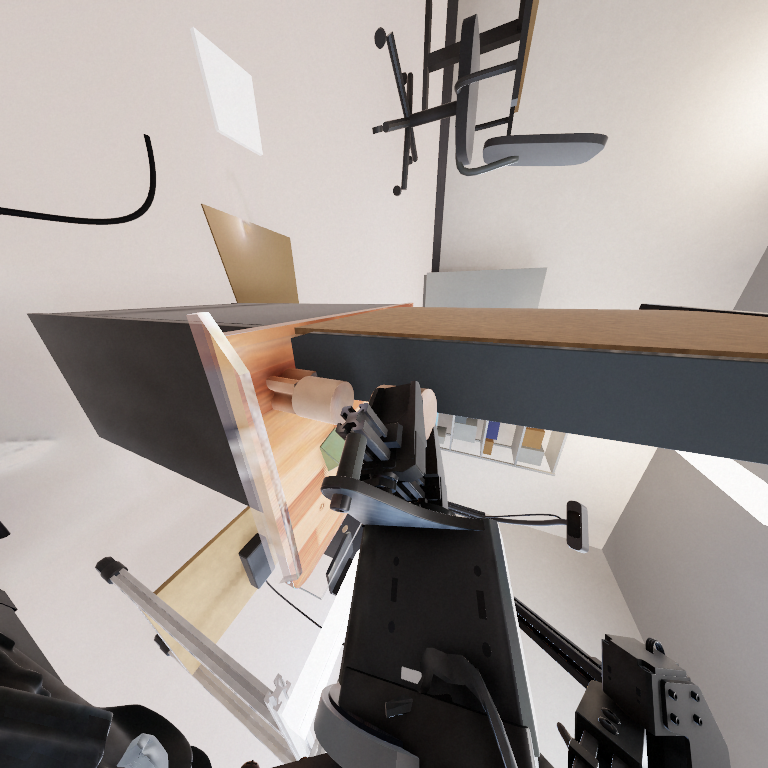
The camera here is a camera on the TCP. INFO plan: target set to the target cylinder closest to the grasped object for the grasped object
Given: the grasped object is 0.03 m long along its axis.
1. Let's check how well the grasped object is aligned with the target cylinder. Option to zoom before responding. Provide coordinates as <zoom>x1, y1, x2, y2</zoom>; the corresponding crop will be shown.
<zoom>300, 300, 480, 480</zoom>
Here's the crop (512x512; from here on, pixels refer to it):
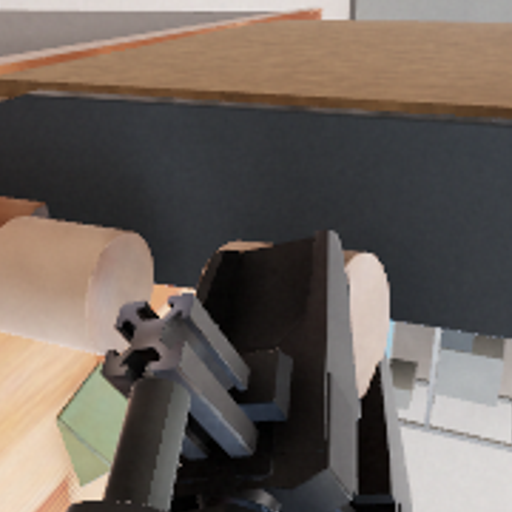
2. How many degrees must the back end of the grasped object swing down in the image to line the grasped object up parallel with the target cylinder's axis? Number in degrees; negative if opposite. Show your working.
Leading end at (233, 306)
20 mm back along its center line: (314, 320)
If it were straight, that would be at (323, 323)
The difference has a component of 1.5 px up in the image
At about 4.95 px/mm, that's 1.5 / 4.95 = 0.3 mm
Its back end leans asin(0.3 / 20) = 1° that way, so its leading end points down in the image
Final answer: +1
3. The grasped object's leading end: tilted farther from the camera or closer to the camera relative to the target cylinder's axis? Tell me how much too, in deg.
15° farther
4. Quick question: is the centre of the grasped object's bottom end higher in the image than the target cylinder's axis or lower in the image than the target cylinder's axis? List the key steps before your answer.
Leading end at (233, 306), target cylinder at (122, 293)
Gap along the axis ≈ 27.5 mm
Pushed straight on, it lands at (124, 286)
Its miss has a component of 7.6 px up in the image
Scale that way ≈ 4.33 px/mm
Offset = 7.6 / 4.33 = 1.8 mm
Final answer: Higher
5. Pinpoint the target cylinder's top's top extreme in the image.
(135, 232)
